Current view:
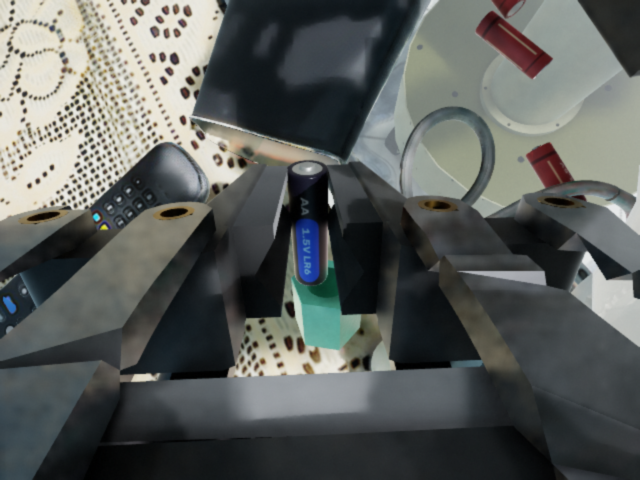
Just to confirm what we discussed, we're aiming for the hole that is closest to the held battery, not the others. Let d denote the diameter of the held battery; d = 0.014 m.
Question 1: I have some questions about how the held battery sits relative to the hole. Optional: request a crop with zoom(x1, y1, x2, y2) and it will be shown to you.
zoom(240, 140, 410, 310)
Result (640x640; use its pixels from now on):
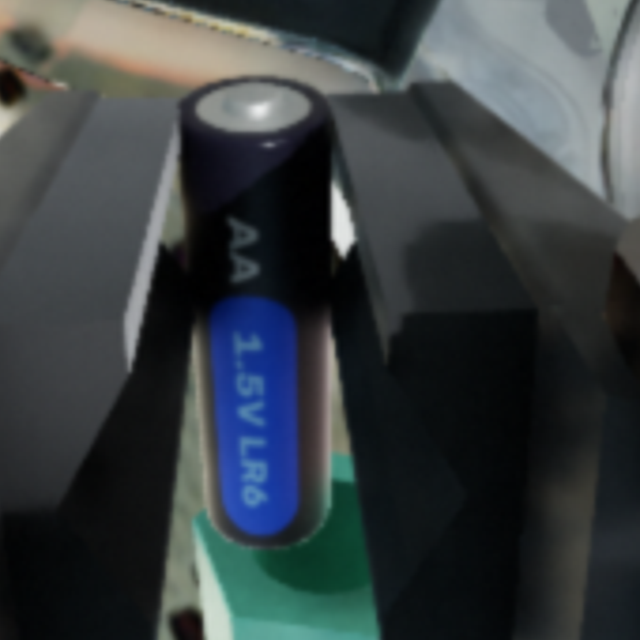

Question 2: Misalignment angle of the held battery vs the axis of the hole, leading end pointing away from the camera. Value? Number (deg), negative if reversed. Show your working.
If it were straight, the held battery would be seen about 45° from end-on
It's seen about 46° from end-on
Its back end leans 46 - 45 = 1° farther from the camera, so its leading end points closer to the camera
=> -1

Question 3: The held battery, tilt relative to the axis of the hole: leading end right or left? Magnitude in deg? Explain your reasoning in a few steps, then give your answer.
Leading end at (268, 508)
50 mm back along its center line: (252, 94)
If it were straight, that would be at (244, 99)
The difference has a component of 8.1 px right
At about 11.53 px/mm, that's 8.1 / 11.53 = 0.7 mm
Its back end leans asin(0.7 / 50) = 1° that way, so its leading end points left
=> Left, 1°

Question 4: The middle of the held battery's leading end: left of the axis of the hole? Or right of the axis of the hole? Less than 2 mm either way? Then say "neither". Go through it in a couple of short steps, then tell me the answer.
Leading end at (268, 508), hole at (326, 533)
Gap along the axis ≈ 6.6 mm
Pushed straight in, it lands at (270, 548)
Its miss has a component of 55.9 px left
Scale that way ≈ 8.48 px/mm
Offset = 55.9 / 8.48 = 6.6 mm
=> Left

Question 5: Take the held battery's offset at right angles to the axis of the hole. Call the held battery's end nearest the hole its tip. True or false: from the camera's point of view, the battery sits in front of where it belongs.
True

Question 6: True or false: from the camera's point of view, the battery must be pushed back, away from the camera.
True

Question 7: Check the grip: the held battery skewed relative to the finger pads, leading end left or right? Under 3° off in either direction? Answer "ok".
ok

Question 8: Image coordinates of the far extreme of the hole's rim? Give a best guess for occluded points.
(322, 479)

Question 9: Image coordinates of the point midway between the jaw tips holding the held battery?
(258, 215)

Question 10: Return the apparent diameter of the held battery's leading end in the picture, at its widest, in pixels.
123 px

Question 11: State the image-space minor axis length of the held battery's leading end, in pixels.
86 px

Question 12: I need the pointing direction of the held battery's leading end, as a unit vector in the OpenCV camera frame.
[0.01, 0.79, 0.61]

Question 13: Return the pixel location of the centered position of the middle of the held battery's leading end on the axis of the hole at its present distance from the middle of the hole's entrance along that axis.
(325, 493)
